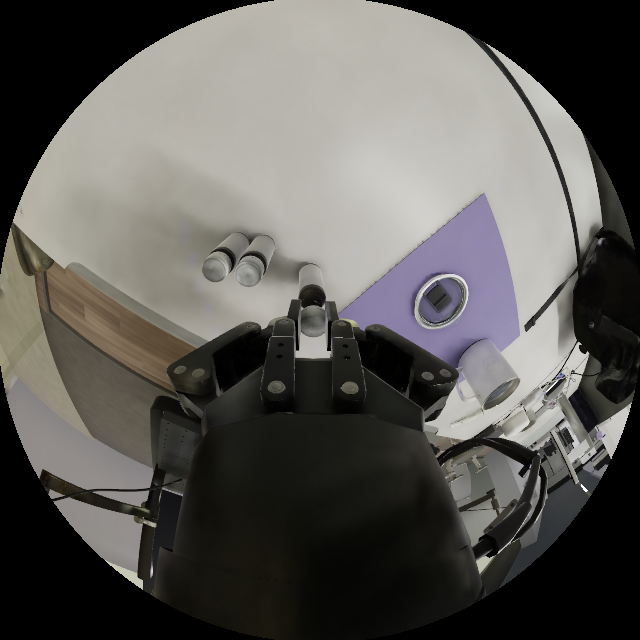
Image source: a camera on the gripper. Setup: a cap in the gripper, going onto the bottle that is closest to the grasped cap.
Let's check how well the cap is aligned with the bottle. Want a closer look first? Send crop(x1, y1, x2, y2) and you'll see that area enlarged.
crop(260, 250, 360, 350)
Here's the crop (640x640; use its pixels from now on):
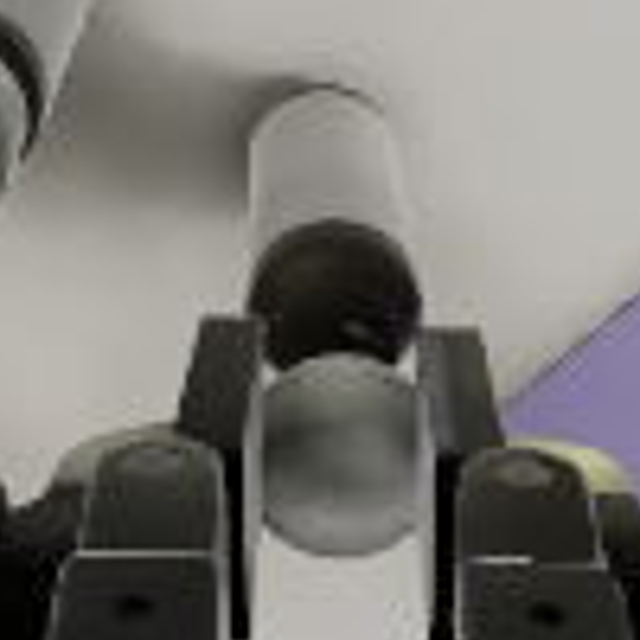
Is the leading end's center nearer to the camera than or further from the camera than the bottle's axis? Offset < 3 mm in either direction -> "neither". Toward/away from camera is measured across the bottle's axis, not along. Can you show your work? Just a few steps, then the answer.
Leading end at [342, 425], bottle at [337, 351]
Gap along the axis ≈ 14.3 mm
Pushed straight on, it lands at [337, 363]
Its miss has a component of 12.7 px further from the camera
Scale that way ≈ 6.53 px/mm
Offset = 12.7 / 6.53 = 1.9 mm
Answer: neither
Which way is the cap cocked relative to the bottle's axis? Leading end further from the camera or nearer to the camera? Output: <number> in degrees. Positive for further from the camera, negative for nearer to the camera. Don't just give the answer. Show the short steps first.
If it were straight, the cap would be seen about 34° from end-on
It's seen about 37° from end-on
Its back end leans 37 - 34 = 3° further from the camera, so its leading end points nearer to the camera
Answer: -3
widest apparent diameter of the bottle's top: 123 px
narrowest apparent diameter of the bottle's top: 105 px
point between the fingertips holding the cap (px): [342, 401]
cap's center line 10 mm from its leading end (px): [341, 476]
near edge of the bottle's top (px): [333, 297]
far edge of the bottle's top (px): [341, 402]
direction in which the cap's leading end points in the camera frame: [-0.01, -0.61, 0.79]
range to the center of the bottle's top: 18.5 cm
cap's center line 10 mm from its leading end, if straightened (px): [346, 473]
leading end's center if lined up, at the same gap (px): [341, 412]
